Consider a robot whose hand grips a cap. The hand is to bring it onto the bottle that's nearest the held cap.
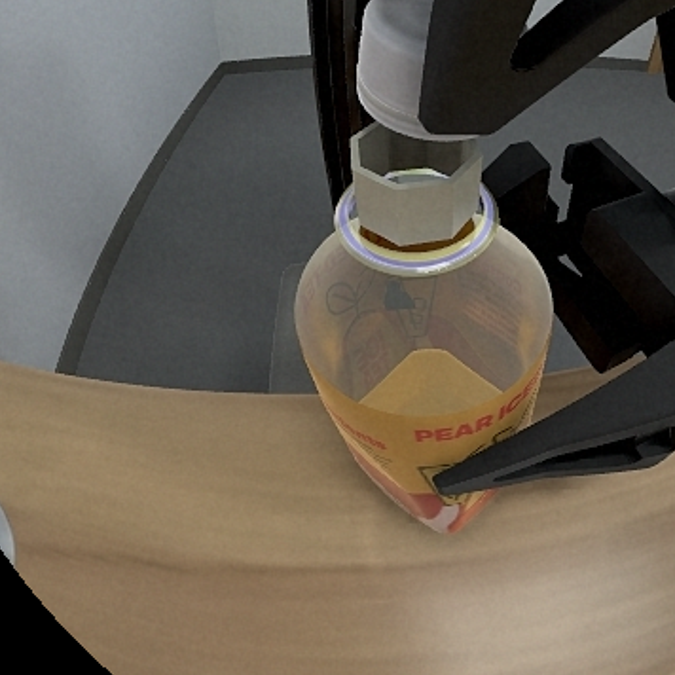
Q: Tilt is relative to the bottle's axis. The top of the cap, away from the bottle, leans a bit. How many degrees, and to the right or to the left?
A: 5° to the right

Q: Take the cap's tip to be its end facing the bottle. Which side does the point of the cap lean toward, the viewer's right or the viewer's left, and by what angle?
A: The viewer's left, 5°

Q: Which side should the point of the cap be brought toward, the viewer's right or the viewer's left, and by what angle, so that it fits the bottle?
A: The viewer's right, 5°

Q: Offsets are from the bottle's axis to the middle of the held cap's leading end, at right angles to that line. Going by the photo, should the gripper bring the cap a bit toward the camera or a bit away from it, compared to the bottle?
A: A bit toward the camera, 11.5 mm.

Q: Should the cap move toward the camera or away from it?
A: toward

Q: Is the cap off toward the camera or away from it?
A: away

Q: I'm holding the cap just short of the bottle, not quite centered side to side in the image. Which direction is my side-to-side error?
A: Rightward.

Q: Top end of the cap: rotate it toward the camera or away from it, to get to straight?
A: Away
